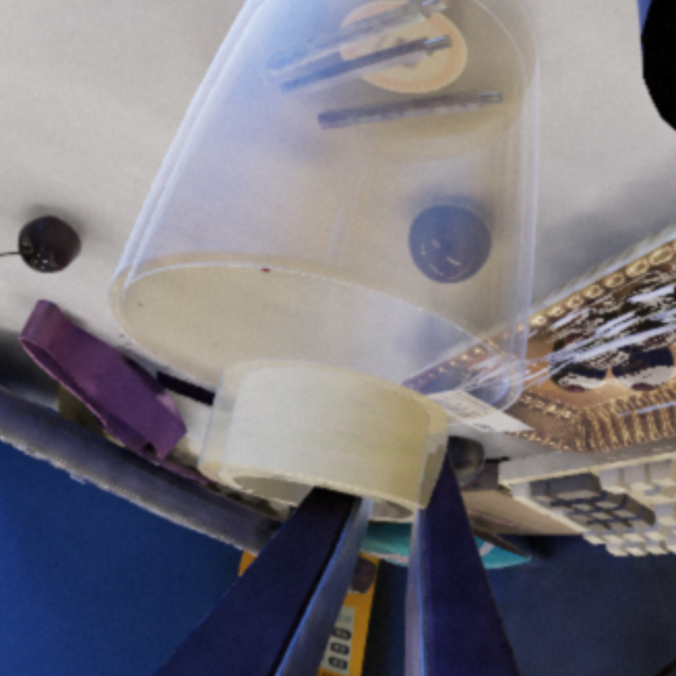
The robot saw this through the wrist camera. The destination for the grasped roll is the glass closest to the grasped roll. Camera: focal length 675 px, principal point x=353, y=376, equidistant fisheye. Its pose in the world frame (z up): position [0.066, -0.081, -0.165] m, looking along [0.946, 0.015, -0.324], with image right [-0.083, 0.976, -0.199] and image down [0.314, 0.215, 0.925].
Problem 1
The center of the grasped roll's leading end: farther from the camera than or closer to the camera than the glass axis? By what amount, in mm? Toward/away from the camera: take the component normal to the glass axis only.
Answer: closer, 6.0 mm
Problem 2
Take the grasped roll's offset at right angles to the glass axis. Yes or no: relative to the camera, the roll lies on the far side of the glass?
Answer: No
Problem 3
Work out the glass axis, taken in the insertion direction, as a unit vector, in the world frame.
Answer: [0.00, 0.00, -1.00]
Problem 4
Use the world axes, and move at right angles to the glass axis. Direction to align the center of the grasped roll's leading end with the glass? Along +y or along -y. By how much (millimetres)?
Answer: -y, 6.2 mm
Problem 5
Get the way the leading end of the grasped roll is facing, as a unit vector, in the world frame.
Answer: [-0.02, -0.01, -1.00]
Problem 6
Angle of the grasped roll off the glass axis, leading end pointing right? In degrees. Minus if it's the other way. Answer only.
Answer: -1
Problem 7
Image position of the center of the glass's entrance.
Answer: x=310, y=361
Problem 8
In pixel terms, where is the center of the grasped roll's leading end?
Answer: x=334, y=402
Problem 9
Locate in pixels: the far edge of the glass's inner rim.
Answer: x=302, y=411
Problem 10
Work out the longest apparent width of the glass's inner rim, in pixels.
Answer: 394 px
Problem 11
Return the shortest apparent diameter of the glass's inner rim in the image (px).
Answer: 138 px
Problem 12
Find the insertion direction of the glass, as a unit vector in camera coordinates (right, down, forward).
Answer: [0.20, -0.92, 0.32]
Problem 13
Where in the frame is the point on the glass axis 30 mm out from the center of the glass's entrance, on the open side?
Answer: x=273, y=516
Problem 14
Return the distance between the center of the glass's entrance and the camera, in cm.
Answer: 12.7 cm
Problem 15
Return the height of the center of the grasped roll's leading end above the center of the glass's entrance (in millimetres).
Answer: 8.6 mm
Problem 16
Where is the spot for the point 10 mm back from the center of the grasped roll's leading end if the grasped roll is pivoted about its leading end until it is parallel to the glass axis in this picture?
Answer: x=322, y=456
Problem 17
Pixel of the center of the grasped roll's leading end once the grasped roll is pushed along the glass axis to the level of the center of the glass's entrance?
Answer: x=344, y=357
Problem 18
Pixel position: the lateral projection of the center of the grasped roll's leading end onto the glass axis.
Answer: x=300, y=403
